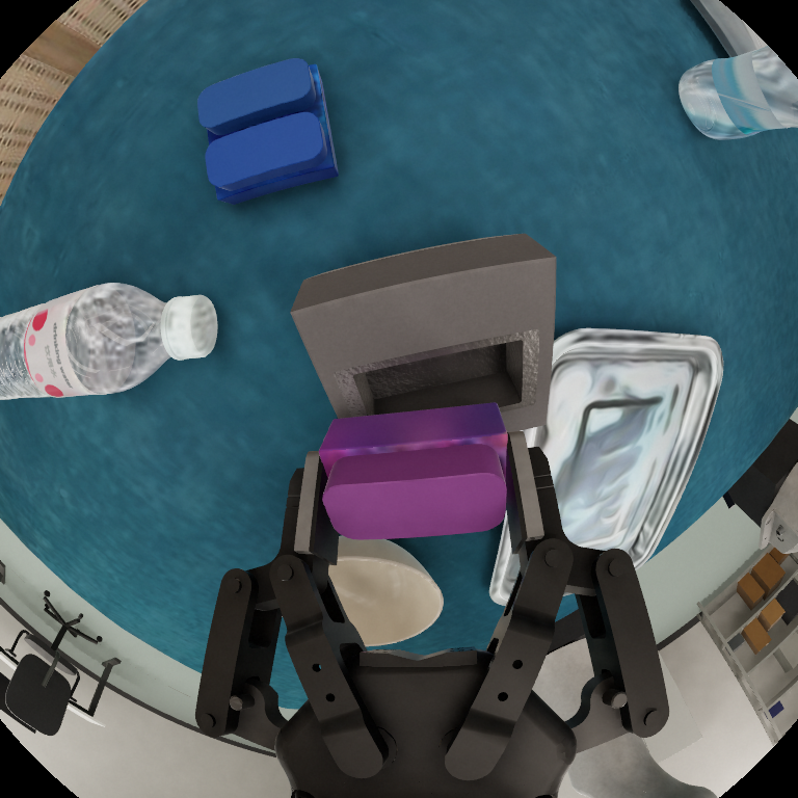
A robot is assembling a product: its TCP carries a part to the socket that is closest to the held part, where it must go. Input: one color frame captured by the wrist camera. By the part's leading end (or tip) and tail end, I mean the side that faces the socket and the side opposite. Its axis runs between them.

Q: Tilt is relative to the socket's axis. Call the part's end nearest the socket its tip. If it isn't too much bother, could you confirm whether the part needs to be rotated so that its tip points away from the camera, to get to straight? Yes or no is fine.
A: No

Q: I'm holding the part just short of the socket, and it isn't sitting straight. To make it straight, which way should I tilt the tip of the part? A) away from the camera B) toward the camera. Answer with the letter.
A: B

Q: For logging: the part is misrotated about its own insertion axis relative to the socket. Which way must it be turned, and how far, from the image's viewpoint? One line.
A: counterclockwise 4 degrees

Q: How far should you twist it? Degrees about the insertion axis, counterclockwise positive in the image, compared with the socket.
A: +4

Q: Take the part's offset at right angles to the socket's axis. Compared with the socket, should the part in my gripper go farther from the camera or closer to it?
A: It should go closer to the camera.

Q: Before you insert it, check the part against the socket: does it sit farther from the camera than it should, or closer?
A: Farther

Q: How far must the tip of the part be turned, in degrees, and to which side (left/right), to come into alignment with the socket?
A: 4 degrees, left

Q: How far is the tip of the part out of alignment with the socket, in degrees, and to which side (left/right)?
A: 4 degrees, right

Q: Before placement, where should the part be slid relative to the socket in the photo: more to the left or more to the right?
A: It should be slid more to the right.

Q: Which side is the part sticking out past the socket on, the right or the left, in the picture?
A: left

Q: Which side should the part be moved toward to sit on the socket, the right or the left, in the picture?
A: right
